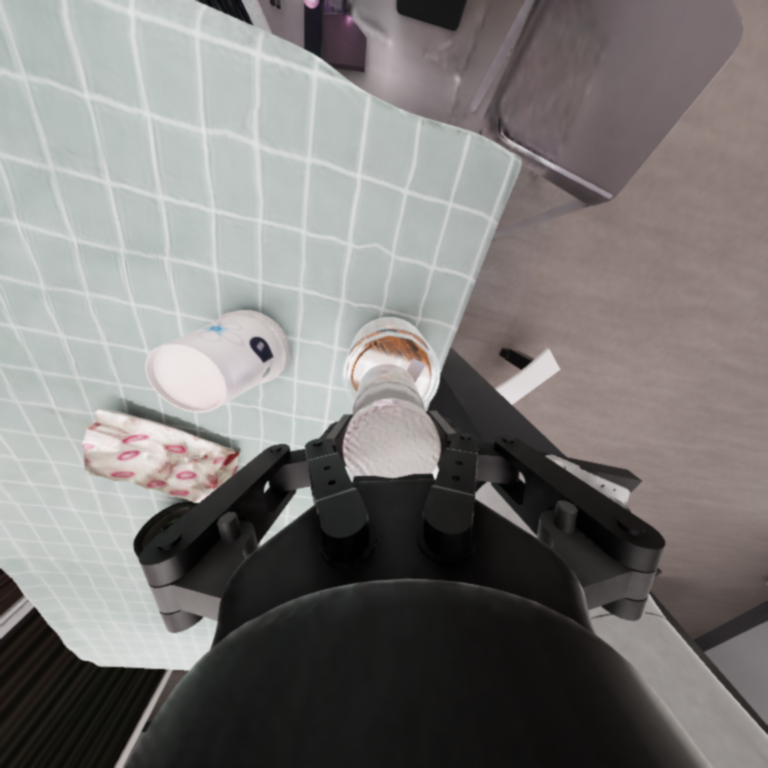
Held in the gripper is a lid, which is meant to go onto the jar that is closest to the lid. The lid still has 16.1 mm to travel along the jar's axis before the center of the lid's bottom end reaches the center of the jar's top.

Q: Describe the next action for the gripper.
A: Tilt the lid's back end 8° further from the camera, pivoting on its leading end. Move the lid 3.1 mm nearer to the camera. Then slide it straight on.

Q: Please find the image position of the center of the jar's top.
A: x=389, y=421

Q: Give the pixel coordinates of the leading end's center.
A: x=391, y=441

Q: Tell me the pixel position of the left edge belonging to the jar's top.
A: x=352, y=423

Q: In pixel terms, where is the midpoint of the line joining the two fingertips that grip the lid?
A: x=390, y=426

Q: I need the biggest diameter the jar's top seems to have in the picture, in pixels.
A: 73 px

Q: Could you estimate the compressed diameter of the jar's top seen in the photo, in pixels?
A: 61 px

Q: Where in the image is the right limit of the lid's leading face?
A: x=436, y=438

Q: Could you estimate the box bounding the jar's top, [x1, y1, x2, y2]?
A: [352, 388, 425, 449]

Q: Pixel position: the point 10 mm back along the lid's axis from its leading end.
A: x=391, y=450

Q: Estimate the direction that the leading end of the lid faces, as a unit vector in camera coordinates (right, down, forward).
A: [0.00, -0.29, 0.96]

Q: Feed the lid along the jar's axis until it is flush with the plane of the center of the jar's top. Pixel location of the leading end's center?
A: x=389, y=425

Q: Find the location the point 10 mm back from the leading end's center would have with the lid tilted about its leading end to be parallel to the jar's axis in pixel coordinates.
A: x=391, y=452

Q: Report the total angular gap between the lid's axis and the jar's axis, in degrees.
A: 8°
